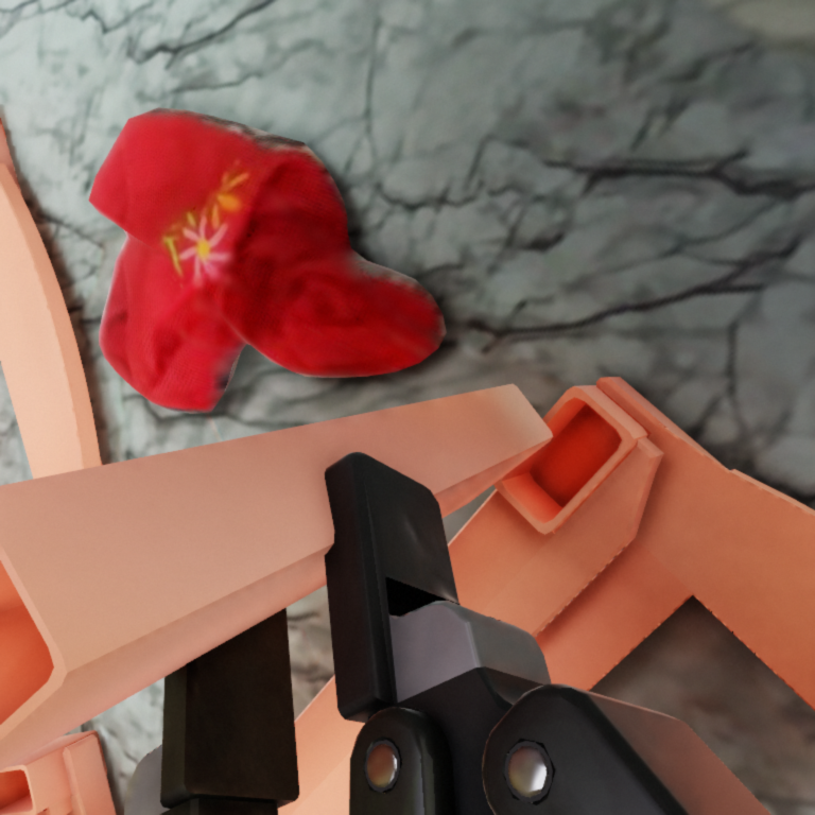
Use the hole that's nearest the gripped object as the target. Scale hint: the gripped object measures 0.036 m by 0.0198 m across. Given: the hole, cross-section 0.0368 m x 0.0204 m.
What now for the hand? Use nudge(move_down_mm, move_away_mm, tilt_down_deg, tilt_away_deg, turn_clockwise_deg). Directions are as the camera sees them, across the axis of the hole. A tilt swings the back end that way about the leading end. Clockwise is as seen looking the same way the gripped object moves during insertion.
nudge(9.6, -16.0, -4, 2, -11)
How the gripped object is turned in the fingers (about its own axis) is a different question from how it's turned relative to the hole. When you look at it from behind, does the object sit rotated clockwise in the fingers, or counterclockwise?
counterclockwise
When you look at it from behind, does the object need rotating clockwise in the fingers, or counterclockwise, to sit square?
clockwise
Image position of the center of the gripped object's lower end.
x=487, y=445
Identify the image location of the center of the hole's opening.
x=559, y=461
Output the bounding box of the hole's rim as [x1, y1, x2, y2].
[502, 398, 621, 522]
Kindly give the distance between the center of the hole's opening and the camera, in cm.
21.6 cm
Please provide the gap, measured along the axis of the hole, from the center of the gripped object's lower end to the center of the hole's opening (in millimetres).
11.2 mm
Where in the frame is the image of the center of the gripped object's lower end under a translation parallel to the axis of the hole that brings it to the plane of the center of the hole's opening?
x=501, y=442
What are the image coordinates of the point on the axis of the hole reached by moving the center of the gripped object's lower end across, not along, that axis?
x=546, y=465
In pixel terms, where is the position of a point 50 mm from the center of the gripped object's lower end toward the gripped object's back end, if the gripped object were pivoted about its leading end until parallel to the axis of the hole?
x=401, y=463
